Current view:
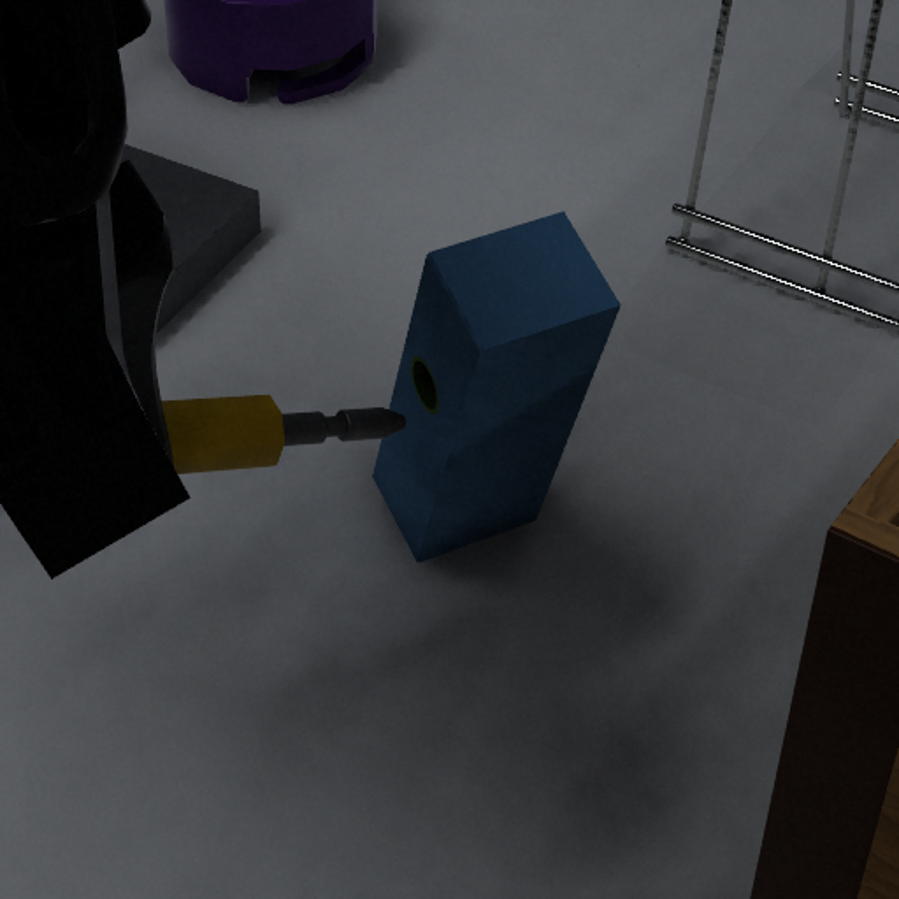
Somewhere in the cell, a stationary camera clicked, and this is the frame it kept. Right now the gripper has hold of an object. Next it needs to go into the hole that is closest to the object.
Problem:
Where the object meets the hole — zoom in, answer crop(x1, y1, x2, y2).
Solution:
crop(230, 300, 500, 570)
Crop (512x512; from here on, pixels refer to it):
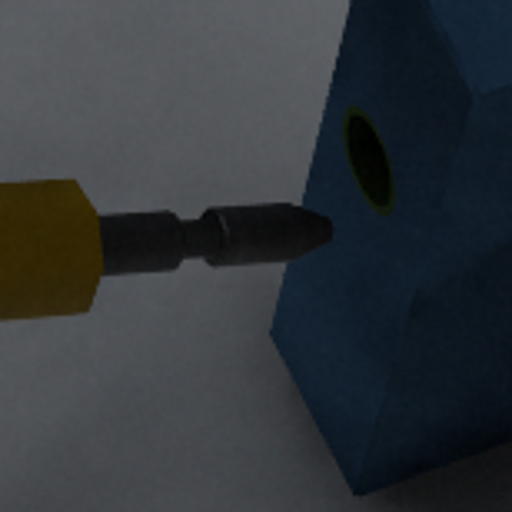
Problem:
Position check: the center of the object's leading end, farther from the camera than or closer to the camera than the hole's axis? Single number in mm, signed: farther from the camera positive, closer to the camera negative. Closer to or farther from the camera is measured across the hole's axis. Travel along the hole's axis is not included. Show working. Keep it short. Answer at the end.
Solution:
Leading end at (329, 229), hole at (368, 160)
Gap along the axis ≈ 8.7 mm
Pushed straight in, it lands at (405, 203)
Its miss has a component of 21.3 px closer to the camera
Scale that way ≈ 3.42 px/mm
Offset = 21.3 / 3.42 = 6.2 mm
So: -6.2
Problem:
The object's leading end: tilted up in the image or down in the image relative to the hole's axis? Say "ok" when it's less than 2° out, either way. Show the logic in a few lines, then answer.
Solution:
Leading end at (329, 229)
30 mm back along its center line: (65, 248)
If it were straight, that would be at (55, 321)
The difference has a component of 65.7 px up in the image
At about 10.29 px/mm, that's 65.7 / 10.29 = 6.4 mm
Its rear end leans asin(6.4 / 30) = 12° that way, so its leading end points down in the image
So: down
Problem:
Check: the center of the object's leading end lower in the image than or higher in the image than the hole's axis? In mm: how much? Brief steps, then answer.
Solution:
Leading end at (329, 229), hole at (368, 160)
Gap along the axis ≈ 8.7 mm
Pushed straight in, it lands at (405, 203)
Its miss has a component of 52.2 px down in the image
Scale that way ≈ 9.78 px/mm
Offset = 52.2 / 9.78 = 5.3 mm
So: 5.3 mm lower
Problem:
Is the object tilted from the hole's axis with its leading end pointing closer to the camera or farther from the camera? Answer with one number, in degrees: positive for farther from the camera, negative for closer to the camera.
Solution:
13
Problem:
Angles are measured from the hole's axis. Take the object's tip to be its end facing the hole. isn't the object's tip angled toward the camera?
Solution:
no
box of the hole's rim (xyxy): [347, 114, 391, 206]
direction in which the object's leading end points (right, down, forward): [0.83, -0.07, 0.55]
